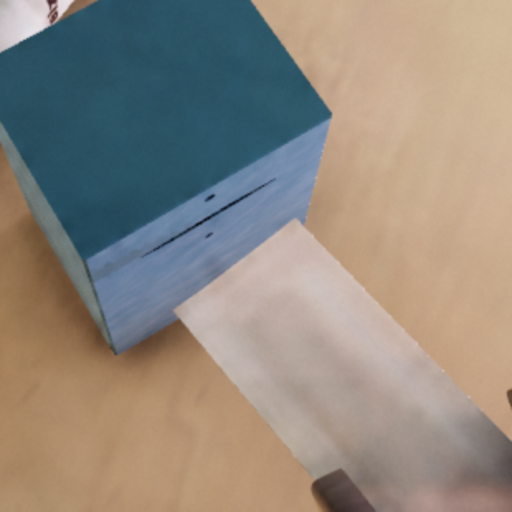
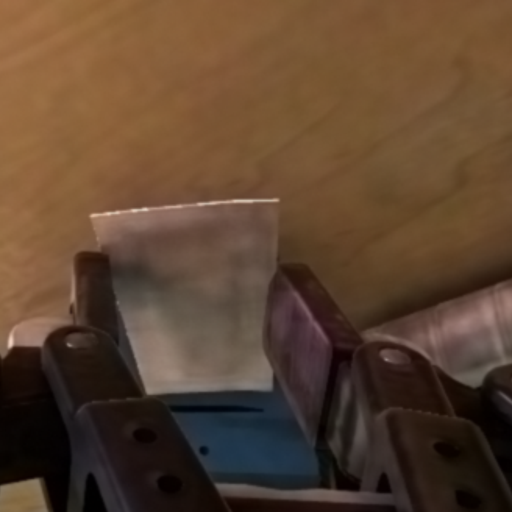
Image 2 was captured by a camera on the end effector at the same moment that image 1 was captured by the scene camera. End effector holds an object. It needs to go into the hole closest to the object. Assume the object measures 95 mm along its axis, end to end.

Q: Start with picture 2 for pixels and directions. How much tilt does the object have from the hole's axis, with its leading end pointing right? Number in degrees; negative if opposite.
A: 5

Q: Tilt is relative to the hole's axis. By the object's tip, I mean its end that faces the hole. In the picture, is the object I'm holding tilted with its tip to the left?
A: No

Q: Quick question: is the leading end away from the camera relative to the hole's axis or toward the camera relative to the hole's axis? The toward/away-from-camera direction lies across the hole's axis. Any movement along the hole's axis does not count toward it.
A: toward

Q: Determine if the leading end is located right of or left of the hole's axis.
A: right

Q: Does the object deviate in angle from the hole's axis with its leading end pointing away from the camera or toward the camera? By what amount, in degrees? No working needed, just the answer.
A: away, 14 degrees

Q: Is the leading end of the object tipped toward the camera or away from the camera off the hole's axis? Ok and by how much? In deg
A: away, 14 degrees
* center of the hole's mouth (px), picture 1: (209, 217)
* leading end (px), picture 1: (235, 264)
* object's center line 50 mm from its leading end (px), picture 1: (384, 429)
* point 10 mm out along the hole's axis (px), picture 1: (232, 252)
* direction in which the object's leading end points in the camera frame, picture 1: [-0.59, -0.62, 0.52]
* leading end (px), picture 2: (208, 391)
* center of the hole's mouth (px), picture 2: (201, 409)
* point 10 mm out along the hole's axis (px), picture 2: (202, 389)
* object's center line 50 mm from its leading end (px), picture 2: (197, 313)
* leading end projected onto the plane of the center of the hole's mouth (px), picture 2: (206, 417)
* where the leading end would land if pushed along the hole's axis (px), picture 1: (204, 216)

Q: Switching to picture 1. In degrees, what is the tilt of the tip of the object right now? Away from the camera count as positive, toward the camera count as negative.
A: +12°

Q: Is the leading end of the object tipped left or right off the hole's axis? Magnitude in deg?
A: left, 8 degrees
